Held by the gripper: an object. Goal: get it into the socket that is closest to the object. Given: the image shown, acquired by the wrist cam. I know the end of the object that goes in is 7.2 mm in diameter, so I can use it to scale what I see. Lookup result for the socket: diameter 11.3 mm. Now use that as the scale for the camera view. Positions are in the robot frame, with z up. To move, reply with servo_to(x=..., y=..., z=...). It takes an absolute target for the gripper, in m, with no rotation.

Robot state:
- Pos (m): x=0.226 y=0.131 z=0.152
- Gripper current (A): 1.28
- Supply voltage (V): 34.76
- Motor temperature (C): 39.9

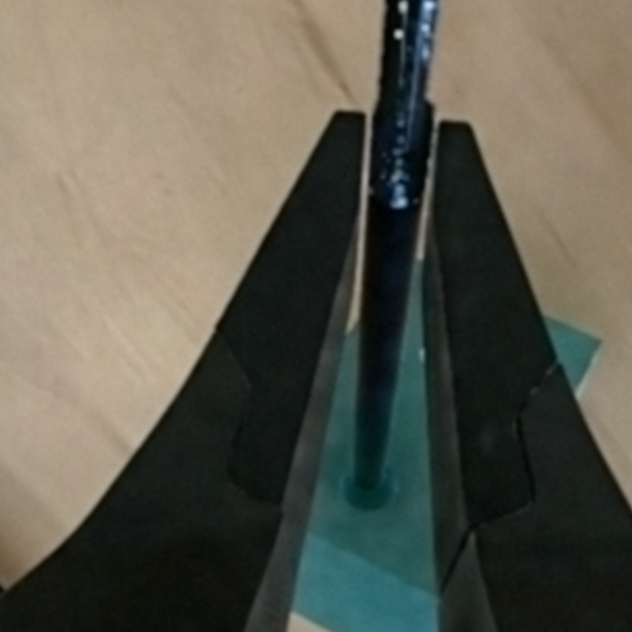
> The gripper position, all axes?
x=0.226 y=0.131 z=0.152
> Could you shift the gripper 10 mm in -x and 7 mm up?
servo_to(x=0.216, y=0.131, z=0.159)
